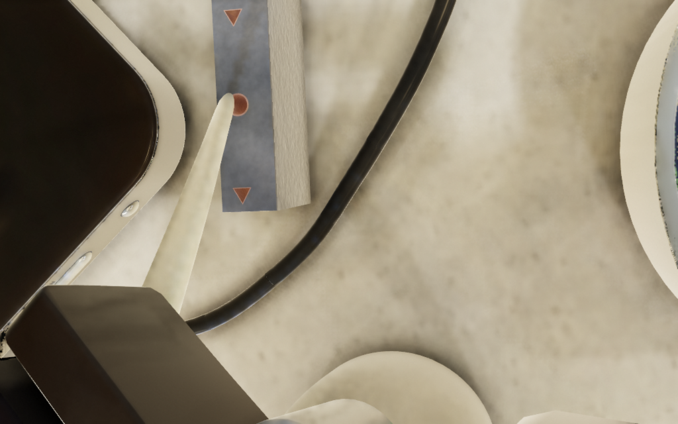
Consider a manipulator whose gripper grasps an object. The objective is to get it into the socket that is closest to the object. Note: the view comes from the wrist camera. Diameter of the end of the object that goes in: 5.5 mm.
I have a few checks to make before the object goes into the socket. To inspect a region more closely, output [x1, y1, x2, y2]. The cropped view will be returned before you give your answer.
[180, 50, 280, 150]
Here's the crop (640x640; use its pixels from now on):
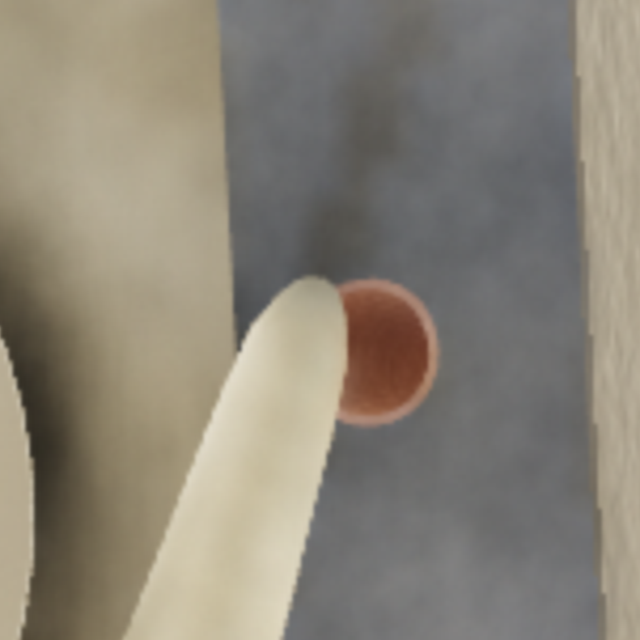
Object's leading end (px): (315, 298)
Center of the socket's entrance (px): (368, 352)
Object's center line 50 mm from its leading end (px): (243, 506)
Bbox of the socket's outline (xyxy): [308, 288, 428, 416]
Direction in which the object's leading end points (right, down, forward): [-0.07, -0.32, 0.94]
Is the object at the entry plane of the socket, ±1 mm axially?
Yes
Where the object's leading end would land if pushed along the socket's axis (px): (320, 299)
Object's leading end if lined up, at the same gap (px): (362, 351)
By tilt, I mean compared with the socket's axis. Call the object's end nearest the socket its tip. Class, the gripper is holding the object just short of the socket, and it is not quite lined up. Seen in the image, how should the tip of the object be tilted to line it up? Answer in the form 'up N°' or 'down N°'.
down 11.3°
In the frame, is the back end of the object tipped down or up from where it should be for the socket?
down
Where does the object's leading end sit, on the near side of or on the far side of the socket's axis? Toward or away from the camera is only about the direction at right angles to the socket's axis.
Far side
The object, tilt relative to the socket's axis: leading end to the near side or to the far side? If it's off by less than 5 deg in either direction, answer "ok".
Far side
